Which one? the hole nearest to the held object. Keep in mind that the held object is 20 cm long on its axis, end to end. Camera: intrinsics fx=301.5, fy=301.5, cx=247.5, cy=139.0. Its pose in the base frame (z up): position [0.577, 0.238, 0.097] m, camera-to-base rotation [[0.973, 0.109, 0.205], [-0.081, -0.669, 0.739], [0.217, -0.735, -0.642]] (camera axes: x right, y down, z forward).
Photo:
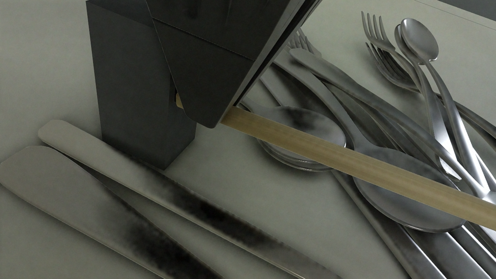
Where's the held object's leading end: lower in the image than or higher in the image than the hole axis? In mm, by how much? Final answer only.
2.3 mm lower
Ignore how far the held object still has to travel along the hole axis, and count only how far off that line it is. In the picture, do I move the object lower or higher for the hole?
Move it higher in the picture.
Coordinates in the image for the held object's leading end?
(180, 96)
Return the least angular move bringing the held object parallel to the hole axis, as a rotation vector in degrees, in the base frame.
[3, 6, 4]
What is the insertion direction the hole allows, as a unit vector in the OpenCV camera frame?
[-0.90, -0.40, 0.16]
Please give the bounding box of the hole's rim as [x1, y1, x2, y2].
[174, 75, 187, 104]
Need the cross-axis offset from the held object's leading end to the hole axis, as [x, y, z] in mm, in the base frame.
[1.8, 3.5, -0.2]
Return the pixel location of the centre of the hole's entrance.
(180, 89)
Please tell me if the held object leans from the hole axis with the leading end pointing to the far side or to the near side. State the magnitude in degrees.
7° to the far side
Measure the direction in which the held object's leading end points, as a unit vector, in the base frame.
[-0.84, 0.52, -0.11]
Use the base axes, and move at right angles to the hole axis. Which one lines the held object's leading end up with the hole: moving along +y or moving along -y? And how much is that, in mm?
3.5 mm +y
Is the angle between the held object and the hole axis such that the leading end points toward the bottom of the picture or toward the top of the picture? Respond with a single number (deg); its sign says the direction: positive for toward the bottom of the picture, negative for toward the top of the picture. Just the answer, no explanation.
3
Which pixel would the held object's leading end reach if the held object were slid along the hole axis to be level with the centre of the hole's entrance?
(174, 94)
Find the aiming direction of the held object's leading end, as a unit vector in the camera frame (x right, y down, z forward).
[-0.89, -0.36, 0.29]
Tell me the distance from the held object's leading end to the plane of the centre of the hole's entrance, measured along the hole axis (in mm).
2.1
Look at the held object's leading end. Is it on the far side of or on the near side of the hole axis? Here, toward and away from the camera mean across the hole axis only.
Near side
